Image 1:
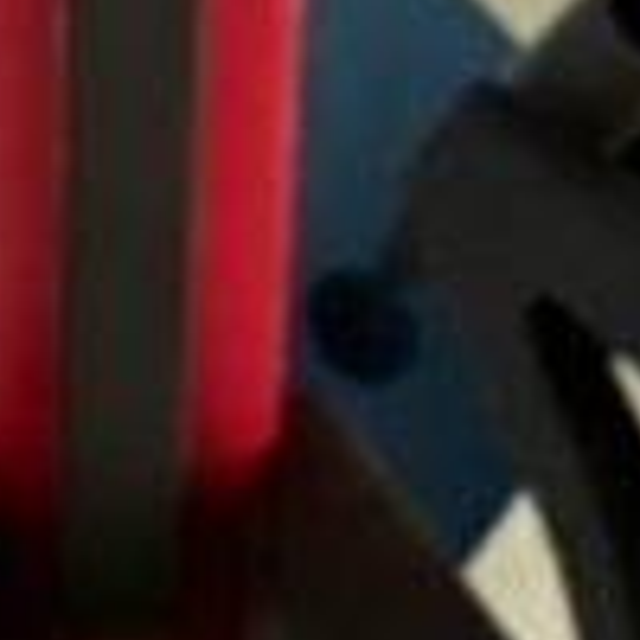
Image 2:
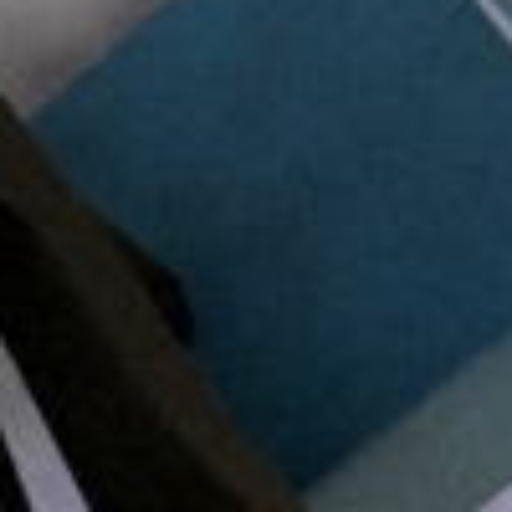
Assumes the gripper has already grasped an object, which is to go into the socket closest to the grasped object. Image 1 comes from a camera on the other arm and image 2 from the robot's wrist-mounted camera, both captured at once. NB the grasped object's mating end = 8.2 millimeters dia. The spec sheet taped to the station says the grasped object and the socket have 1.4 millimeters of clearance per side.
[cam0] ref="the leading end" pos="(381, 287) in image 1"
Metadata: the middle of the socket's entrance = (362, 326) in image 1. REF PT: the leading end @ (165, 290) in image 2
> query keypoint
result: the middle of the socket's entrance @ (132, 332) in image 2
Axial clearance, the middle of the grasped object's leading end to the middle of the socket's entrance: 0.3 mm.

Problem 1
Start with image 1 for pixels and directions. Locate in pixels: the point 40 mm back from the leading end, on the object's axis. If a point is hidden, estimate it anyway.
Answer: (586, 81)
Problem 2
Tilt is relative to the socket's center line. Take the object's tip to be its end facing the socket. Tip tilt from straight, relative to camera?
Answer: 11° away from the camera.
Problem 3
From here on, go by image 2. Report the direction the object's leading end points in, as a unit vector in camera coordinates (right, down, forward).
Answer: [0.67, 0.40, 0.63]
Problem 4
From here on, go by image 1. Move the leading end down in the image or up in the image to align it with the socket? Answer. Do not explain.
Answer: down
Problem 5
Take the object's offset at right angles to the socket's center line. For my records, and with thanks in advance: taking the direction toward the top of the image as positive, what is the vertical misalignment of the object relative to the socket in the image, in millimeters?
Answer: +1.7 mm
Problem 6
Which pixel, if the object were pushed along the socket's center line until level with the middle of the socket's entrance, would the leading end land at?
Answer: (379, 289)
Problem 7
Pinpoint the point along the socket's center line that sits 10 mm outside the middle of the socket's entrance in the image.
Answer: (430, 279)
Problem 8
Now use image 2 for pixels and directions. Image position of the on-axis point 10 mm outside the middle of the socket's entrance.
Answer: (66, 299)
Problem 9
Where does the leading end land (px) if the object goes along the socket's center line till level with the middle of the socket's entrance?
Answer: (167, 291)
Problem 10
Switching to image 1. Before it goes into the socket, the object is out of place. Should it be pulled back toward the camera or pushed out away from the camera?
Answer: Pulled back
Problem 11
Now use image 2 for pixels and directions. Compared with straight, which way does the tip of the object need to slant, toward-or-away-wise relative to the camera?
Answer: Away from the camera
